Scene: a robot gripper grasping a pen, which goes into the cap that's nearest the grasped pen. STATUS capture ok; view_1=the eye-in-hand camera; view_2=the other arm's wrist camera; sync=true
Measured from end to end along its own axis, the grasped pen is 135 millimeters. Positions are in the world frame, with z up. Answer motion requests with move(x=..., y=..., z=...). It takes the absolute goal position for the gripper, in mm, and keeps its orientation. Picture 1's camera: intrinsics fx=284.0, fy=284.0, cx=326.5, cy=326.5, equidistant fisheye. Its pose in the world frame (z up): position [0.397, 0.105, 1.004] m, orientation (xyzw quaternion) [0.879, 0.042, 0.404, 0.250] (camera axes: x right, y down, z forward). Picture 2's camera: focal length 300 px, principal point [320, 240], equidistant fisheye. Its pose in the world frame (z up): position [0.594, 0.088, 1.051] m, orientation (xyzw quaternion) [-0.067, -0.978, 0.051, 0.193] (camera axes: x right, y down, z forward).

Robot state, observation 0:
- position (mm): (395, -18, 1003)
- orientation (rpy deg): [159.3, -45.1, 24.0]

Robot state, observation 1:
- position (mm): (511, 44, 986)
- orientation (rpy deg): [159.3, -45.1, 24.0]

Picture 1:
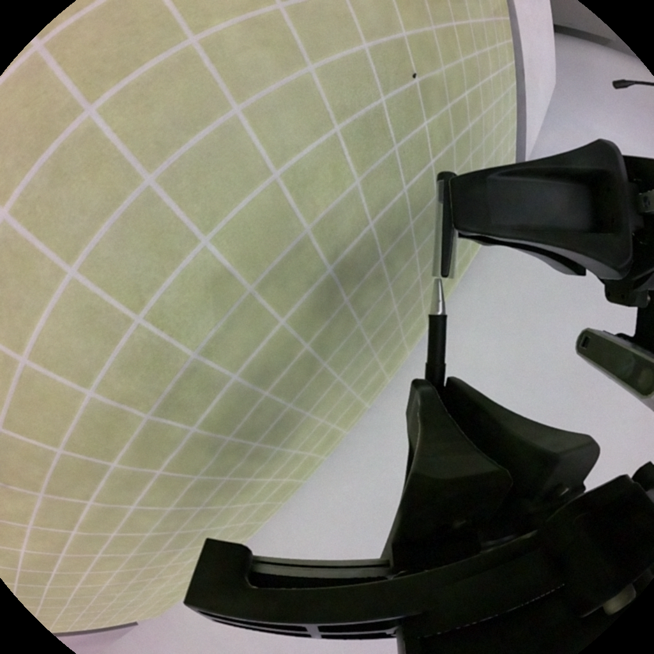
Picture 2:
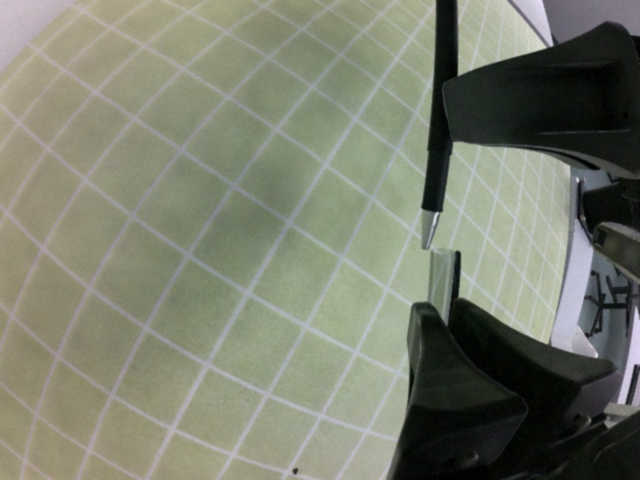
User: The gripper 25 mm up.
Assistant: move(x=511, y=44, z=1011)
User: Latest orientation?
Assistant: [159.3, -45.1, 24.0]
